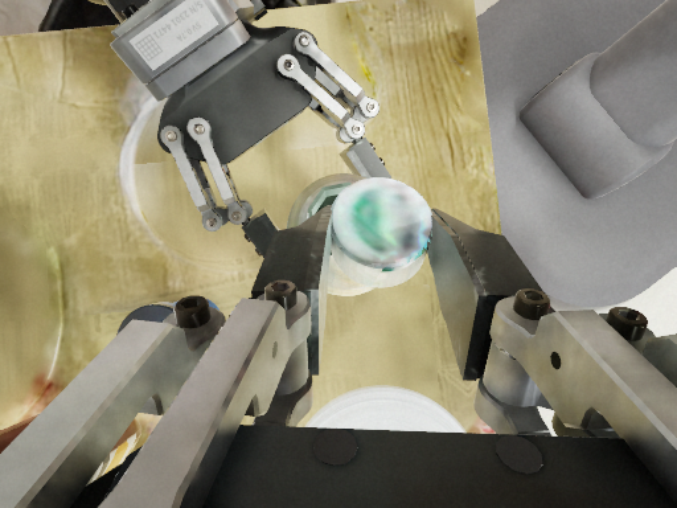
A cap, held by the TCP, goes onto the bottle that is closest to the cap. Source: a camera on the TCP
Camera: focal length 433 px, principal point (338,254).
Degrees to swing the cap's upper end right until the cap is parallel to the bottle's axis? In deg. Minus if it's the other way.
-1
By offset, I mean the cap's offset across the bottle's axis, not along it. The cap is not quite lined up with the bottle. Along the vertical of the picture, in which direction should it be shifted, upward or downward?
Upward
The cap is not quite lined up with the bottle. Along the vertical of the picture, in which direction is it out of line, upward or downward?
Downward
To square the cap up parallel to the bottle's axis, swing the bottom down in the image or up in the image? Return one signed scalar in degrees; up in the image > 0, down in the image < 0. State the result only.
24
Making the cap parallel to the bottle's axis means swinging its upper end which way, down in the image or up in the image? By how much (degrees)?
Down, 24°
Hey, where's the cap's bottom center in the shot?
(377,243)
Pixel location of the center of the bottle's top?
(342,216)
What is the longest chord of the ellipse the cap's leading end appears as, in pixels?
96 px
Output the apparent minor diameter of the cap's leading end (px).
84 px
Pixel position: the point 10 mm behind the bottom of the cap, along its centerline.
(380,227)
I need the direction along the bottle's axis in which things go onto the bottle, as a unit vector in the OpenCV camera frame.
[0.02, 0.06, 1.00]
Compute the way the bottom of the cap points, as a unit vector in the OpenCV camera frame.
[0.00, 0.46, 0.89]
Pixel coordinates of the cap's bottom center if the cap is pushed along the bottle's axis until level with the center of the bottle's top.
(374,247)
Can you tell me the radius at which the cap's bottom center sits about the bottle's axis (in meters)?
0.016 m
